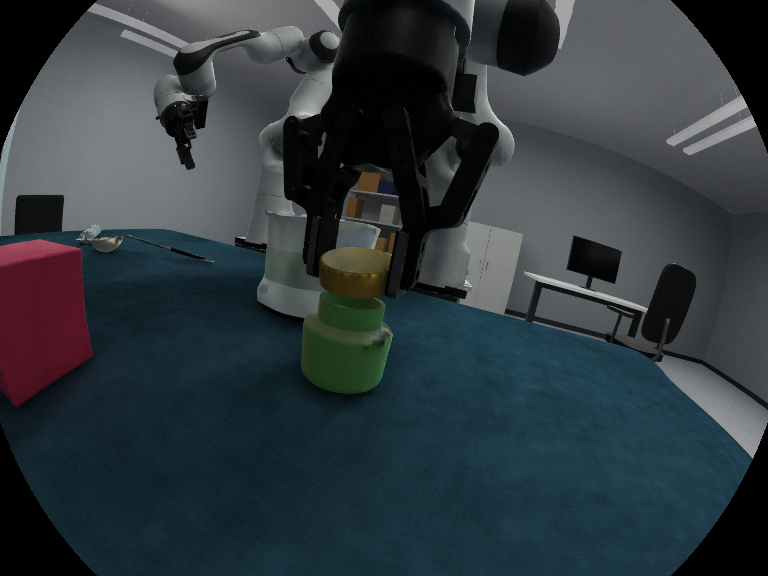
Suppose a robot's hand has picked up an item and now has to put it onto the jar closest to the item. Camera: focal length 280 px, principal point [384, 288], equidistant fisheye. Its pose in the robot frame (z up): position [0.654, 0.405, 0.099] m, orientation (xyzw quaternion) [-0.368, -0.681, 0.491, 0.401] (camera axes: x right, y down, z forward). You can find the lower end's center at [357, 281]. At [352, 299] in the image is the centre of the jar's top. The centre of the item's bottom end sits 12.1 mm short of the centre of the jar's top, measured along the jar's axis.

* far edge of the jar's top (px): [354, 292]
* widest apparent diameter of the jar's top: 66 px
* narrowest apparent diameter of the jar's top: 17 px
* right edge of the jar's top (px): [385, 305]
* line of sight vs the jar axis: 75 degrees
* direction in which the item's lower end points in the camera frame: [-0.10, 0.90, 0.43]
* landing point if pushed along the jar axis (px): [354, 299]
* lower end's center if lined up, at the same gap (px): [355, 281]
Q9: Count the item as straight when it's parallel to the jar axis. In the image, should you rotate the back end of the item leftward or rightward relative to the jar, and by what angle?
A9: Rightward, 6°
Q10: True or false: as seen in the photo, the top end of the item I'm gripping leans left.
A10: True
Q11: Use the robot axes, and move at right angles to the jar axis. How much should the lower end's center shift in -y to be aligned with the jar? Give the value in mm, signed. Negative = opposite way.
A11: 0.5
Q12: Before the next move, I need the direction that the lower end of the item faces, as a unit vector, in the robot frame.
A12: [-0.25, -0.02, -0.97]
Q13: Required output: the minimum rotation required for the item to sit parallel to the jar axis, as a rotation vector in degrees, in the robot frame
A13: [1, -14, 0]
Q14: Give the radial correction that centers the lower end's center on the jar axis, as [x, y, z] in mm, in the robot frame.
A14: [0.7, -0.5, 0.0]
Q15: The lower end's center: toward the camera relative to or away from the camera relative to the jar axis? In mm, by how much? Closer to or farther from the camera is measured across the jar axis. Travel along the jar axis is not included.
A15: Unclear from this view: somewhere between 5.0 mm toward and 5.0 mm away. A closer look or another angle would help.
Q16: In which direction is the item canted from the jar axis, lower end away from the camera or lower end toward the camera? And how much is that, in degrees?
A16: 13 degrees away
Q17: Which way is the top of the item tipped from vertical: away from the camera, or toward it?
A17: toward
